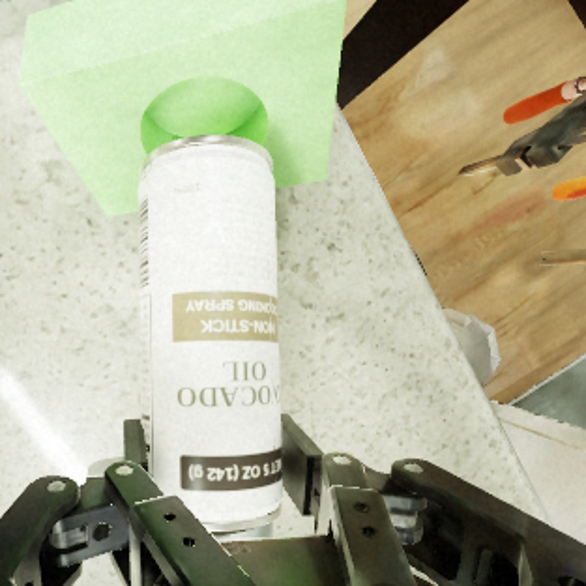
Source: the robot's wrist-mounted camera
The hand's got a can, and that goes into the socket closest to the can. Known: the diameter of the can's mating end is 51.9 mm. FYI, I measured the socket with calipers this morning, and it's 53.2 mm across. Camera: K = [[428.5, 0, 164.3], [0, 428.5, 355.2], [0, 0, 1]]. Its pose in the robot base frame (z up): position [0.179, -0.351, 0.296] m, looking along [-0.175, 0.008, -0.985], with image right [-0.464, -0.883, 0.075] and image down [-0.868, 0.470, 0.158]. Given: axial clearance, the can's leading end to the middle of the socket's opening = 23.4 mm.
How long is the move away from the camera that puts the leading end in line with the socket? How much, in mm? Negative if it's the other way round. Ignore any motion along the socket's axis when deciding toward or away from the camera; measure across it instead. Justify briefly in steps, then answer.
Leading end at (204, 170), socket at (203, 134)
Gap along the axis ≈ 23.4 mm
Pushed straight in, it lands at (203, 122)
Its miss has a component of 12.2 px towards the camera
Scale that way ≈ 1.95 px/mm
Offset = 12.2 / 1.95 = 6.3 mm
Final answer: 6.3
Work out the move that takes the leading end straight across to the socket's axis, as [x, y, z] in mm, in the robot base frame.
[-2.8, 0.6, -5.6]
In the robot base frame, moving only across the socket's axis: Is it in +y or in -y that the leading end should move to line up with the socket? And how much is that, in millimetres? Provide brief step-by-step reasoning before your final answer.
Move right ≈ -0.3 mm, along [-0.43, -0.89, 0.17]
Move away from the camera ≈ 6.3 mm, along [-0.47, 0.06, -0.88]
y: -0.3 × -0.89 + 6.3 × 0.06 = 0.6 mm
Final answer: +y, 0.6 mm
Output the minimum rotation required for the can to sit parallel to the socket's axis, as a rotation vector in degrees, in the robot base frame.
[6, 13, -3]
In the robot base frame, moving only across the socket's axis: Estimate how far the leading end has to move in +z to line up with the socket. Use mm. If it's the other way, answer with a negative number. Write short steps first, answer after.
Move right ≈ -0.3 mm, along [-0.43, -0.89, 0.17]
Move away from the camera ≈ 6.3 mm, along [-0.47, 0.06, -0.88]
z: -0.3 × 0.17 + 6.3 × -0.88 = -5.6 mm
Final answer: -5.6
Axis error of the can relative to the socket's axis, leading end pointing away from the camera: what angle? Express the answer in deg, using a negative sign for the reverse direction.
-15
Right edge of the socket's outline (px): (268, 130)
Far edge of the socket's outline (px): (204, 178)
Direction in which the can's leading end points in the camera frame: [-0.02, -1.00, 0.04]
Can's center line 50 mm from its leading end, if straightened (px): (207, 287)
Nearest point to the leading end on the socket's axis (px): (204, 181)
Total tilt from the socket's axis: 15 deg
